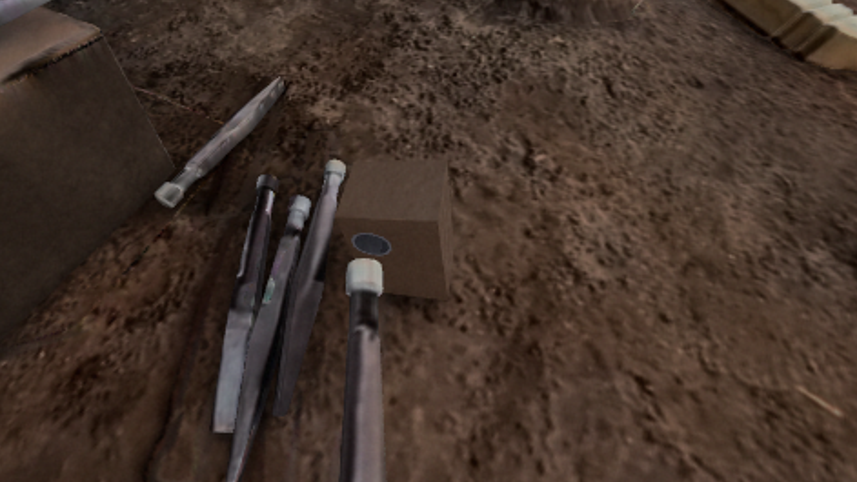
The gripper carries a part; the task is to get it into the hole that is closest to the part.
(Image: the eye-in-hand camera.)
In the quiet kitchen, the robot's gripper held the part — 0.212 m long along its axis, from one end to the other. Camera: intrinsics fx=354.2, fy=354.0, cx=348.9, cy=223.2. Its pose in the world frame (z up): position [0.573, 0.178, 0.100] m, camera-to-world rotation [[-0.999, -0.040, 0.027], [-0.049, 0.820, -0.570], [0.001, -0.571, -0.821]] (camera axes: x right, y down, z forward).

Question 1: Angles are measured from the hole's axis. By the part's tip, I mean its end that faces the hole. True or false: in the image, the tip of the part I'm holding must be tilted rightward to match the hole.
True
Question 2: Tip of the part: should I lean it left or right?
Right.
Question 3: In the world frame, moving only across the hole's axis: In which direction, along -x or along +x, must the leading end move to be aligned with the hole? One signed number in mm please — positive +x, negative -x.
0
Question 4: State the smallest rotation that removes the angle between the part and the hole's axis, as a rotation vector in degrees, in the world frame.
[-6, 1, -13]
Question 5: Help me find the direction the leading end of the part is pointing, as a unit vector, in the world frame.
[0.01, -0.99, -0.10]
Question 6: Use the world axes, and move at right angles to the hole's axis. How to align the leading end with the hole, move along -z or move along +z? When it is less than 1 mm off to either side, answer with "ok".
-z
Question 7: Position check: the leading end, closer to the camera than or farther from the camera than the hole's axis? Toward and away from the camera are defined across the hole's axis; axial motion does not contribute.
Closer
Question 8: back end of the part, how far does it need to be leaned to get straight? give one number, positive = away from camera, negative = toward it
+7.2°
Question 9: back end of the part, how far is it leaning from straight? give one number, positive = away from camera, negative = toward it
-7.2°
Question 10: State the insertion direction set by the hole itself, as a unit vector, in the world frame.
[-0.21, -0.98, 0.00]
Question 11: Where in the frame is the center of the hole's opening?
[371, 244]
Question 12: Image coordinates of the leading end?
[364, 266]
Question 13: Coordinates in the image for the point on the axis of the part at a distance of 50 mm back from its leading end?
[363, 353]
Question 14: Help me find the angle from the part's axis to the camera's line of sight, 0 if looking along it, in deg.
55.9 deg
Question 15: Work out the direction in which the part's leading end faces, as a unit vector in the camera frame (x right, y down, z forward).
[0.04, -0.76, 0.65]
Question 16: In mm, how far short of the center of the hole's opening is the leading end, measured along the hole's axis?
22 mm
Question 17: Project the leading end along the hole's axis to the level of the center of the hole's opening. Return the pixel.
[373, 234]
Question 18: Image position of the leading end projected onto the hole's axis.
[363, 275]
